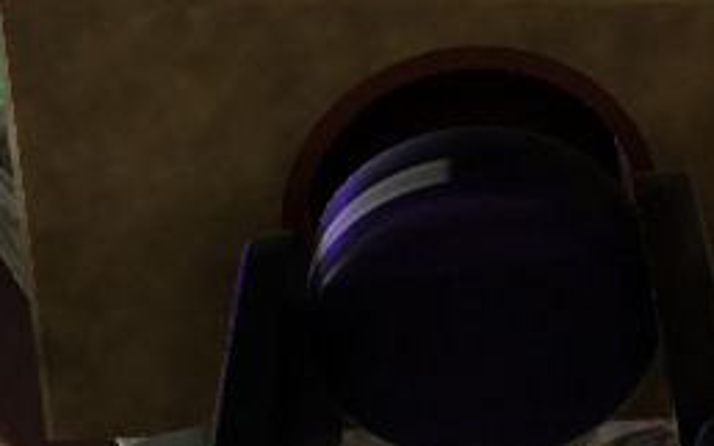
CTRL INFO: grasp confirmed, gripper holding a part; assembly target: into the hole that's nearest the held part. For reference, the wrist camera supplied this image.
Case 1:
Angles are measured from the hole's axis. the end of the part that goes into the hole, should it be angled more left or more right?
left
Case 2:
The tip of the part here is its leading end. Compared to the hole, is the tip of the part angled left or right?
Right.
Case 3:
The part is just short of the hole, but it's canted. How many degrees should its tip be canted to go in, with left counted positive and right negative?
+6.0°
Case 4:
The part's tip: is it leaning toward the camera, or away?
toward
